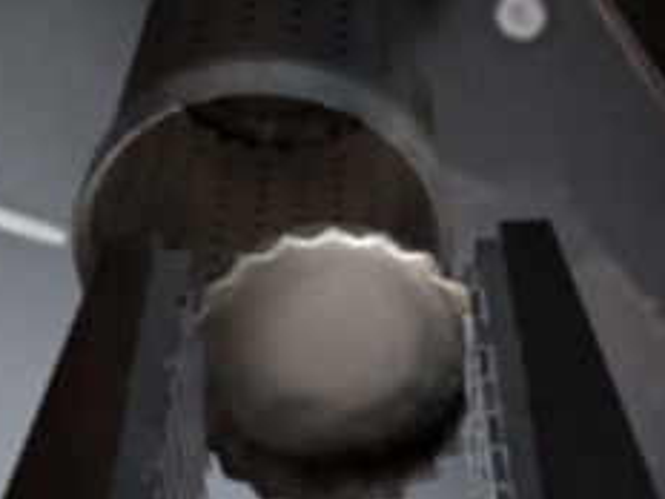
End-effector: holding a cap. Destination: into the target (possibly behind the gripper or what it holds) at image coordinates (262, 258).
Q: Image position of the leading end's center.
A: (334, 344)
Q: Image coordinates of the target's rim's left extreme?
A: (75, 245)
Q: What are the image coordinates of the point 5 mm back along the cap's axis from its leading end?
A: (333, 371)
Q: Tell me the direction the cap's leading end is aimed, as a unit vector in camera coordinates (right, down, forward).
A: [0.02, -0.38, 0.93]
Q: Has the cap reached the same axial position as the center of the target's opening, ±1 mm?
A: no
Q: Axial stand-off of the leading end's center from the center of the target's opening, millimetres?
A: 11 mm
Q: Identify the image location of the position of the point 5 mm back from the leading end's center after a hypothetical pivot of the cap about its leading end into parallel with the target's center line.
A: (333, 378)
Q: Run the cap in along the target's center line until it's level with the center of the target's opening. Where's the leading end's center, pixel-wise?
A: (336, 276)
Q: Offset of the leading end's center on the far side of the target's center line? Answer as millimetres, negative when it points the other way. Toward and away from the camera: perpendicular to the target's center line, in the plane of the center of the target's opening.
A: 2
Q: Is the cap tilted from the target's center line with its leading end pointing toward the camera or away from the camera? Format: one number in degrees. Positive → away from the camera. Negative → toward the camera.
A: 8
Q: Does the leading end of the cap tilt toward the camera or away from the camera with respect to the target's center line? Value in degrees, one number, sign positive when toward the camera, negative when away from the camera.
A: -8
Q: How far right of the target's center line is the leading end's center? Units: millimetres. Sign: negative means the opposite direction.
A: 7
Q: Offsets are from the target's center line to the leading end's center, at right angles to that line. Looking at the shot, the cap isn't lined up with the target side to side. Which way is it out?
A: Right
